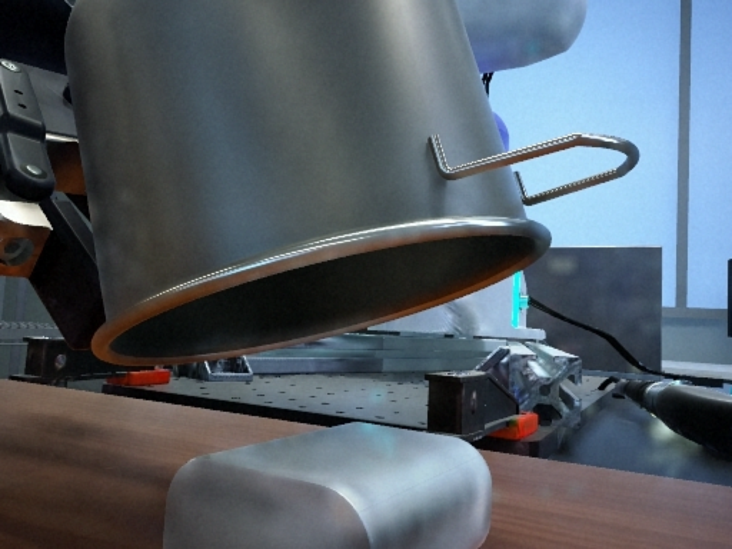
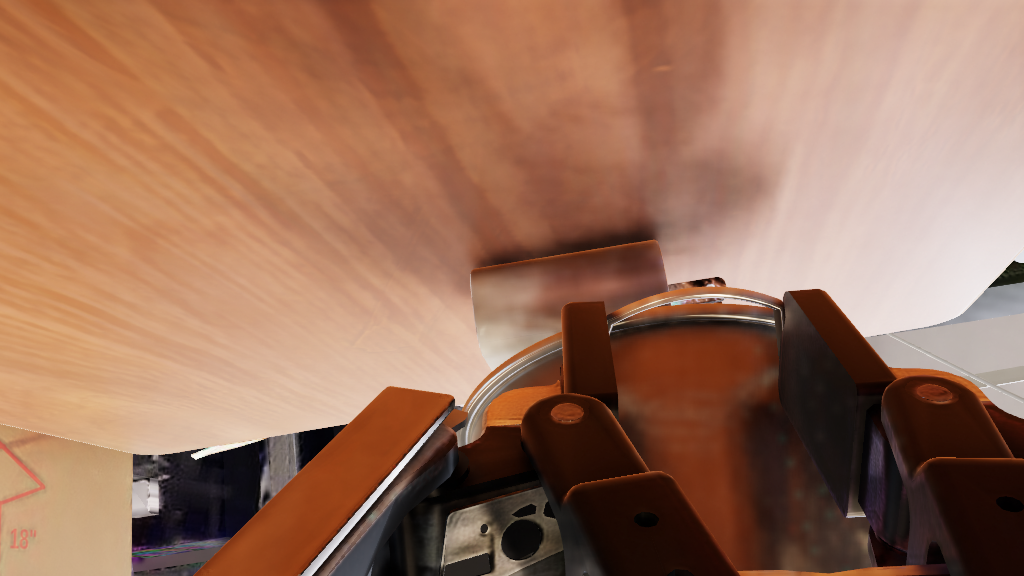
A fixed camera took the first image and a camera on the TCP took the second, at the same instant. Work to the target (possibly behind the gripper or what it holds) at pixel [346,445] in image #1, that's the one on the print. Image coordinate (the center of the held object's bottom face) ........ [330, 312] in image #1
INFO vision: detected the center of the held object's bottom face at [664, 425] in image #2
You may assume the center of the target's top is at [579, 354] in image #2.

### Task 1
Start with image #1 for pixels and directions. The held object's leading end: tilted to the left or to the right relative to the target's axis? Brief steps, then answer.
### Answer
Leading end at [330, 312]
50 mm back along its center line: [282, 109]
If it were straight, that would be at [343, 91]
The difference has a component of 62.8 px to the left
At about 4.32 px/mm, that's 62.8 / 4.32 = 14.5 mm
Its back end leans asin(14.5 / 50) = 17° that way, so its leading end points to the right
=> right
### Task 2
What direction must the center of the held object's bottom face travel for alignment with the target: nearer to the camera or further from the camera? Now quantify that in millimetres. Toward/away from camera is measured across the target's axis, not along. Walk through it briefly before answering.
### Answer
Image #1: leading end at [330, 312], target at [346, 445]
Image #2: leading end at [664, 425], target at [579, 354]
Let g be the gap along the axis, d the offset away from image #1's camera, and s the offset to the right in image #1
s ≈ -4.7 mm
In image #1 it looks 28.1 mm out along the axis: 0.98 g + 0.2 d = 28.1
In image #2 it looks 17.0 mm across the axis (right is positive): 0.83 d + 0.55 s = 17.0
Solving: g = 23.9 mm, d = 23.6 mm
=> 23.6 mm nearer
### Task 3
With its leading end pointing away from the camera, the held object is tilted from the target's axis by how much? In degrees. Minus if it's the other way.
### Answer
-8
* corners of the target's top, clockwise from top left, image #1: [184, 453], [347, 419], [474, 439], [345, 489]
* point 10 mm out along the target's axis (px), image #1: [349, 388]
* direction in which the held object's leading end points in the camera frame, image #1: [0.24, 0.95, -0.20]
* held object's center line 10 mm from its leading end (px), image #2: [671, 465]
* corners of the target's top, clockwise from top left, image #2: [478, 355], [674, 324], [669, 354], [495, 381]
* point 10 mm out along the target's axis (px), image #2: [585, 392]
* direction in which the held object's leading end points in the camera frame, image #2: [-0.04, -0.80, 0.60]
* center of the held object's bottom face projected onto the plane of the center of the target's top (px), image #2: [647, 327]
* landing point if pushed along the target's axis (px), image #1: [323, 421]
